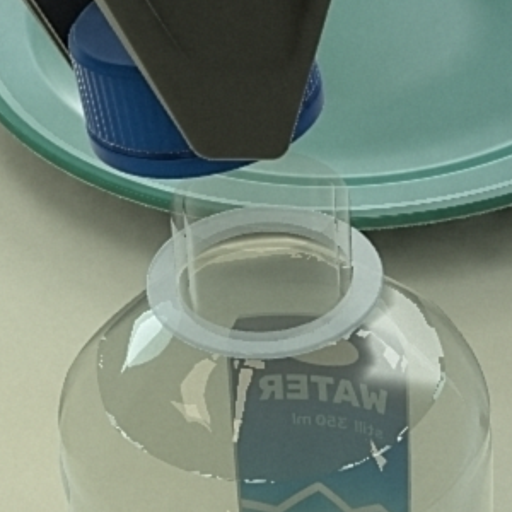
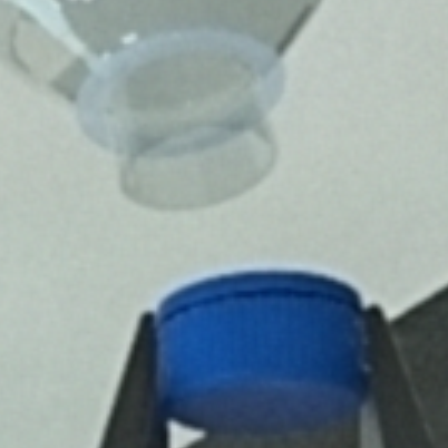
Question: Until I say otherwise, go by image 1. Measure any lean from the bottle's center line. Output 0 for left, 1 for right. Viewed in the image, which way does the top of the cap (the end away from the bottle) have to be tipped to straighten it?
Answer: 1
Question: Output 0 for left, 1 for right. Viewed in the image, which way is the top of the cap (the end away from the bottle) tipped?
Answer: 0
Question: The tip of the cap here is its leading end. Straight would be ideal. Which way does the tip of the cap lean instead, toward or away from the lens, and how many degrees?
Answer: Toward the lens, 7°
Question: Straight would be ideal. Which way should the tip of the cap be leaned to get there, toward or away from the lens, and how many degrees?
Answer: Away from the lens, 7°
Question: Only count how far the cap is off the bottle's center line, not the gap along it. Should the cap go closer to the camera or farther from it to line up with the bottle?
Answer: Farther
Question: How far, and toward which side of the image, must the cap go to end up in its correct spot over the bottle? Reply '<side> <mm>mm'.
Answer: right 6.0mm
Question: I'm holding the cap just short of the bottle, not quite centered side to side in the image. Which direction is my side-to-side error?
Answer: Leftward.
